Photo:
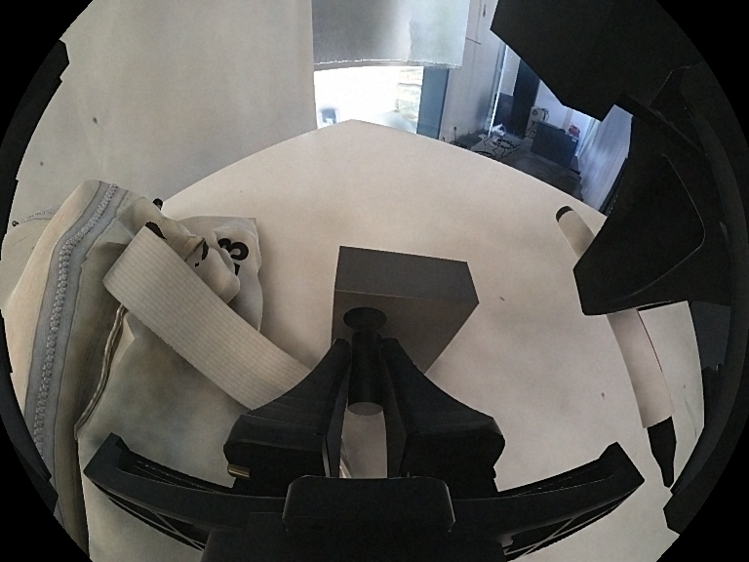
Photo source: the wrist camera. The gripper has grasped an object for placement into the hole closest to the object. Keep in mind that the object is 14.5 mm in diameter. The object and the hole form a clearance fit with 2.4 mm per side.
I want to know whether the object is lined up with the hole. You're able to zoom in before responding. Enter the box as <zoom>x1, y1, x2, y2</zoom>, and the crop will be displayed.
<zoom>270, 260, 440, 430</zoom>
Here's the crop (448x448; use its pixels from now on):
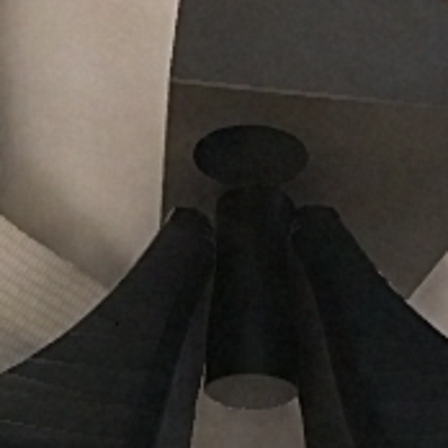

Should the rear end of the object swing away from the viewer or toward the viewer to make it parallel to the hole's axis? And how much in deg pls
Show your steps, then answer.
If it were straight, the object would be seen about 61° from end-on
It's seen about 52° from end-on
Its rear end leans 61 - 52 = 9° toward the viewer, so its leading end points away from the viewer
Answer: away, 9°

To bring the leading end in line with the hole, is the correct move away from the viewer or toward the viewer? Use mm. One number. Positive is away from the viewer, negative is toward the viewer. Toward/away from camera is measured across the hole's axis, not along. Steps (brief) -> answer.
Leading end at (254, 209), hole at (250, 158)
Gap along the axis ≈ 3.5 mm
Pushed straight in, it lands at (255, 192)
Its miss has a component of 34.4 px away from the viewer
Scale that way ≈ 3.03 px/mm
Offset = 34.4 / 3.03 = 11.4 mm
Answer: -11.4
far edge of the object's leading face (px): (254, 233)
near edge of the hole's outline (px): (251, 124)
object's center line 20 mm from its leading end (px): (252, 306)
